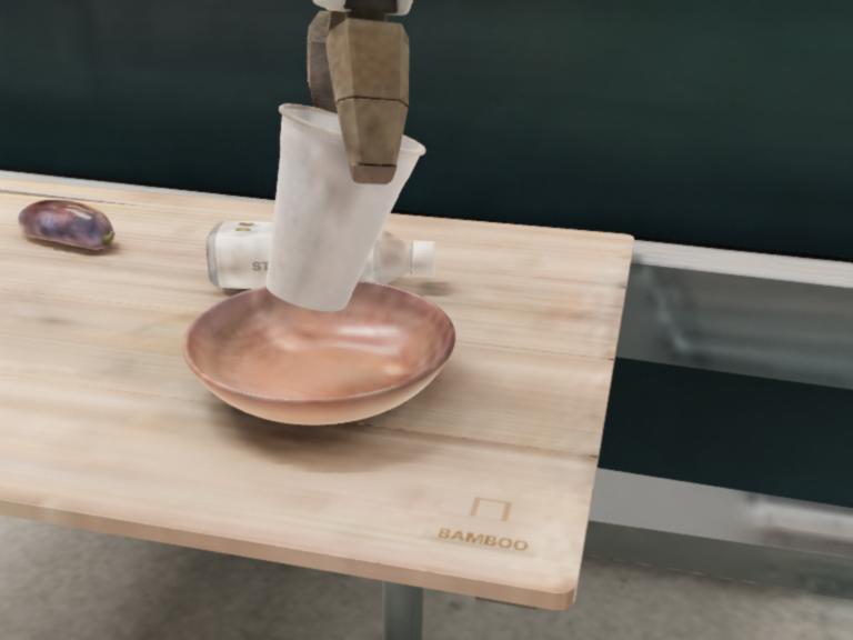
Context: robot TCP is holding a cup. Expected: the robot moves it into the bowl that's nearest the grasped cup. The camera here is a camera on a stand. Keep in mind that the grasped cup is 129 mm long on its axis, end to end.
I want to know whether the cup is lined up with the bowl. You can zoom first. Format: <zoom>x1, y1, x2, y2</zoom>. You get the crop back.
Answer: <zoom>10, 10, 520, 520</zoom>
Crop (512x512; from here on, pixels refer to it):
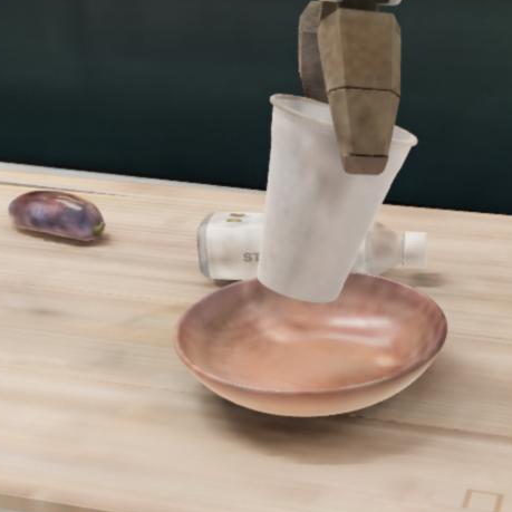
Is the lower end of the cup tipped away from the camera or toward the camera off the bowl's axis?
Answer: Toward
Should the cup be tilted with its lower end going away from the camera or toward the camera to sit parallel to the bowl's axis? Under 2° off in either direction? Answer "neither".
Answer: Away
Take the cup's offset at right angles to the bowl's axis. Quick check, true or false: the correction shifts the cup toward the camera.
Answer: False
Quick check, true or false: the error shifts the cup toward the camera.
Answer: True
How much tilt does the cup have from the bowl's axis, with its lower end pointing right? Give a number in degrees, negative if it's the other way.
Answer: -17
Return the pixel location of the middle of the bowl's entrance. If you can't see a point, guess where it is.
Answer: [311, 323]
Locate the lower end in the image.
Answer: [297, 286]
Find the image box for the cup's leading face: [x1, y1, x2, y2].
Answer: [257, 270, 337, 303]
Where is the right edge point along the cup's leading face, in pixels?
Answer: [337, 296]
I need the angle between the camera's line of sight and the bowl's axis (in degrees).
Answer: 63°
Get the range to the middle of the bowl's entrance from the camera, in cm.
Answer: 76.0 cm
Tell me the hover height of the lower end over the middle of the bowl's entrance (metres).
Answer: 0.0388 m
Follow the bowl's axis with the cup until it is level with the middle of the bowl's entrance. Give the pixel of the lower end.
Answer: [300, 333]
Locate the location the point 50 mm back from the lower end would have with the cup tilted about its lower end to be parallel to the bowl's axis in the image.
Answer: [294, 222]
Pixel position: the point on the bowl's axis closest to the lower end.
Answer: [309, 276]
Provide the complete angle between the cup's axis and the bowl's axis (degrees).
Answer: 18°
